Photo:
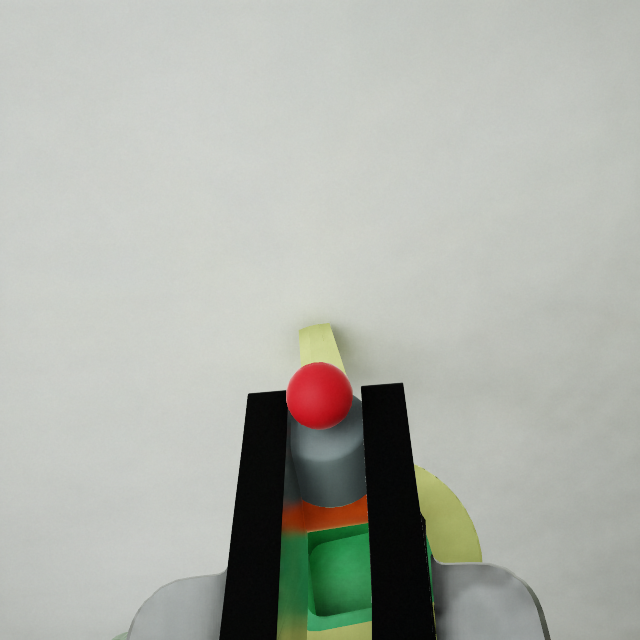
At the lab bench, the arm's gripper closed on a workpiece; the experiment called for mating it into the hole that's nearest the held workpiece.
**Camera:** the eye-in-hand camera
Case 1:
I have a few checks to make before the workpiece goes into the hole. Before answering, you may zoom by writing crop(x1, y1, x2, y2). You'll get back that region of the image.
crop(230, 280, 590, 640)
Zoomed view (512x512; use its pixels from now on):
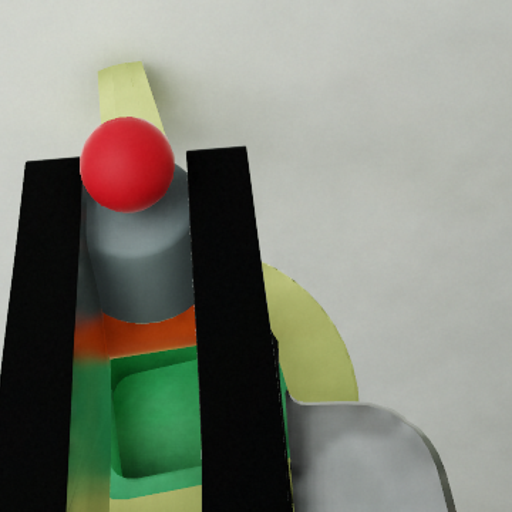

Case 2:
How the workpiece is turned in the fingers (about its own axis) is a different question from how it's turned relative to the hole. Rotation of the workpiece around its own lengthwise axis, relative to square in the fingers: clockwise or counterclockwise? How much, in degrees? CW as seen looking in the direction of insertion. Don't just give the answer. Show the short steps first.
Across its leading end, its midline runs from (83, 311) to (225, 289)
Square in the fingers, that would run from (83, 305) to (226, 295)
So it's rolled about 6° counterclockwise
=> 6° counterclockwise

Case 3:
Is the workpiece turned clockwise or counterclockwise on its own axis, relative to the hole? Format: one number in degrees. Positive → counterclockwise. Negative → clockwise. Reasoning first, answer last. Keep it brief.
Across its leading end, its midline runs from (83, 311) to (225, 289)
Matched to the hole, that would run from (83, 314) to (224, 286)
So it's rolled about 2° clockwise
=> -2

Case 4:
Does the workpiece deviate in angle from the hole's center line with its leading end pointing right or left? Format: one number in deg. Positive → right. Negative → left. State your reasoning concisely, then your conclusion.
Leading end at (154, 300)
30 mm back along its center line: (121, 136)
If it were straight, that would be at (105, 142)
The difference has a component of 17.4 px right
At about 9.94 px/mm, that's 17.4 / 9.94 = 1.8 mm
Its back end leans asin(1.8 / 30) = 3° that way, so its leading end points left
=> -3

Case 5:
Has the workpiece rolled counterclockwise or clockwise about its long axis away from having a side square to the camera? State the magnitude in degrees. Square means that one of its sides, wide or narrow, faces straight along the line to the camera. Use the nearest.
3° clockwise
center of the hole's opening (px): (182, 390)
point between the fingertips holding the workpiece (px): (146, 215)
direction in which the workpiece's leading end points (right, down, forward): [0.13, 0.75, 0.65]
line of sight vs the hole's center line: 26°
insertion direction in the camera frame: [0.19, 0.73, 0.66]
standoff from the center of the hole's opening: 23.9 mm
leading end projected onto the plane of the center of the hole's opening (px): (181, 387)
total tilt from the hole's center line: 3°
